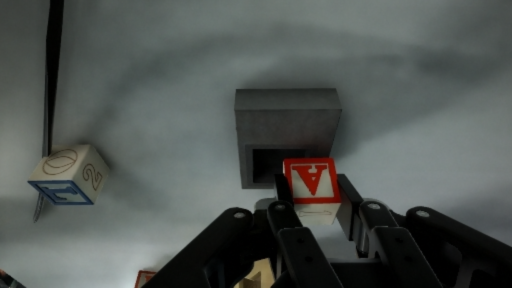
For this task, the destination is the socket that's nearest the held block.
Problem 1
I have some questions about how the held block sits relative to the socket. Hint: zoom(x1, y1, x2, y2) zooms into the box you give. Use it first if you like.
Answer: zoom(190, 60, 400, 270)
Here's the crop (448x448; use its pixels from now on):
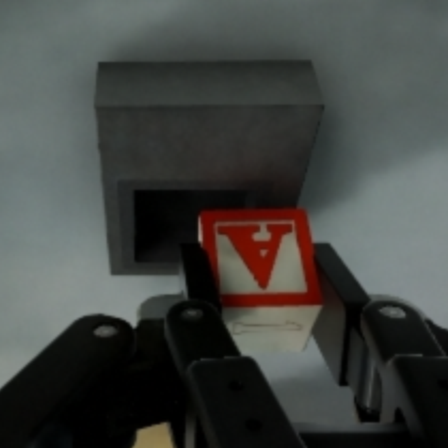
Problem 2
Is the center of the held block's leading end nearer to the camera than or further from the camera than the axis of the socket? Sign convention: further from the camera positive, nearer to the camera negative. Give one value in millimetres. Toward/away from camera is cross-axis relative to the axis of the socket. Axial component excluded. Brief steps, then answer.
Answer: Leading end at [247, 237], socket at [192, 228]
Gap along the axis ≈ 1.6 mm
Pushed straight in, it lands at [247, 233]
Its miss has a component of 8.9 px further from the camera
Scale that way ≈ 2.01 px/mm
Offset = 8.9 / 2.01 = 4.4 mm
=> +4.4
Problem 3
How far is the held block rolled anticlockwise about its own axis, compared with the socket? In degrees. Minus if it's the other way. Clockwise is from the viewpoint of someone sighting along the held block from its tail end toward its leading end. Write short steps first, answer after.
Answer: Across its leading end, its midline runs from [197, 238] to [297, 235]
Matched to the socket, that would run from [198, 237] to [297, 236]
So it's rolled about 2° anticlockwise
=> +2
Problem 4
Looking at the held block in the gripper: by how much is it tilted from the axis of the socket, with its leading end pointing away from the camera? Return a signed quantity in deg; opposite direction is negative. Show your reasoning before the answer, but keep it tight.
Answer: Leading end at [247, 237]
30 mm back along its center line: [259, 330]
If it were straight, that would be at [260, 326]
The difference has a component of 4.3 px further from the camera
At about 1.81 px/mm, that's 4.3 / 1.81 = 2.4 mm
Its tail end leans asin(2.4 / 30) = 5° that way, so its leading end points nearer to the camera
=> -5
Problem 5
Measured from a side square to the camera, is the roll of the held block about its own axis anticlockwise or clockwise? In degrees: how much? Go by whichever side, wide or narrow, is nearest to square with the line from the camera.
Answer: 9° clockwise
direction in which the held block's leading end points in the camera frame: [0.00, -0.79, 0.62]
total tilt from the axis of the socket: 5°
